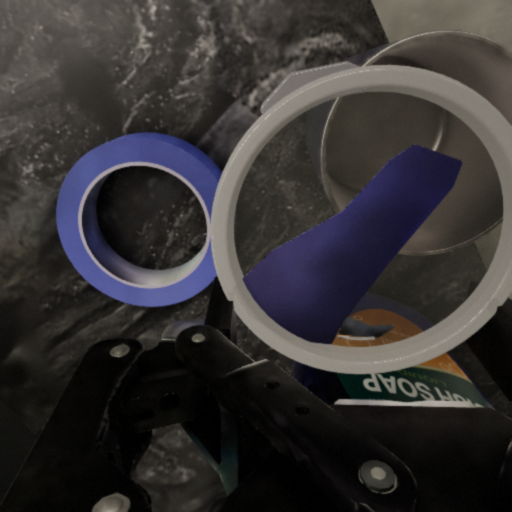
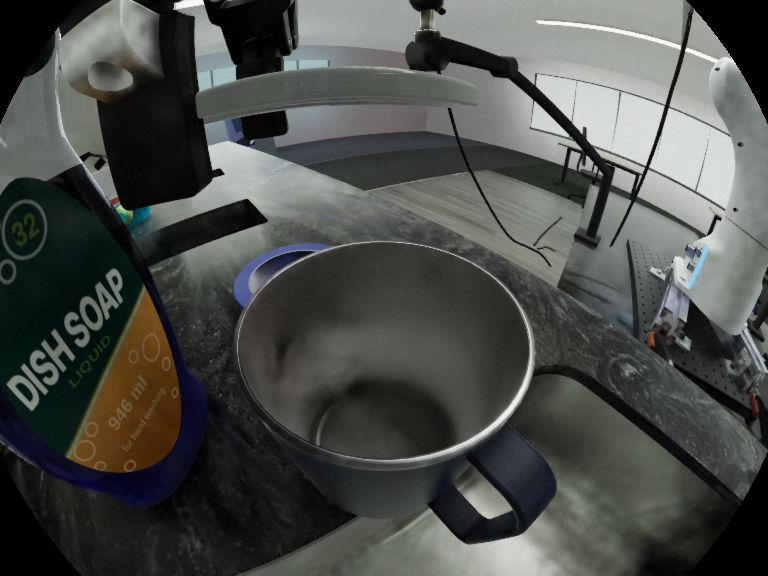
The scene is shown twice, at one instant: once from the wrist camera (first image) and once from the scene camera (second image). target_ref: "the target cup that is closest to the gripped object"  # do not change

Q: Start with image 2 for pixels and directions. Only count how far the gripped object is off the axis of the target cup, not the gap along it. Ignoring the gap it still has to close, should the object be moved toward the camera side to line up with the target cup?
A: Yes
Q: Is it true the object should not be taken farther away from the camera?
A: Yes
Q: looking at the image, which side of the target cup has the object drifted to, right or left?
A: left
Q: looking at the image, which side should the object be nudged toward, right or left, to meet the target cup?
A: right
